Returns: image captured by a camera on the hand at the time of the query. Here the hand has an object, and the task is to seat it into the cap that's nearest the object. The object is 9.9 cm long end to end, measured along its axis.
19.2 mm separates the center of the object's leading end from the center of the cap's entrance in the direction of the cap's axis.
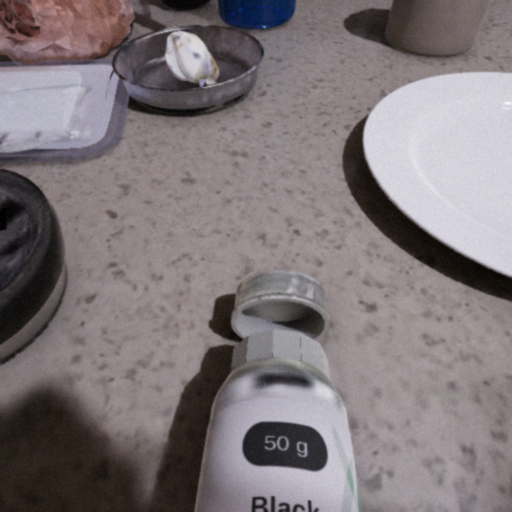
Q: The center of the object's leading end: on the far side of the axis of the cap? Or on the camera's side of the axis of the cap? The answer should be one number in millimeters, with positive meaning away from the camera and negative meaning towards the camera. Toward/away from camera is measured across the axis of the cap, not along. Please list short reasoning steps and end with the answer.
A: Leading end at x=278, y=361, cap at x=279, y=325
Gap along the axis ≈ 19.2 mm
Pushed straight in, it lands at x=278, y=318
Its miss has a component of 6.4 px towards the camera
Scale that way ≈ 1.25 px/mm
Offset = 6.4 / 1.25 = 5.1 mm
=> -5.1
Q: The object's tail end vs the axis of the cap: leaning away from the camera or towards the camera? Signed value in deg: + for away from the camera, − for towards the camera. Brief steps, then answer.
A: If it were straight, the object would be seen about 64° from end-on
It's seen about 53° from end-on
Its tail end leans 64 - 53 = 11° towards the camera, so its leading end points away from the camera
=> -11
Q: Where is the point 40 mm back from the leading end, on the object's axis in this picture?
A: x=278, y=474
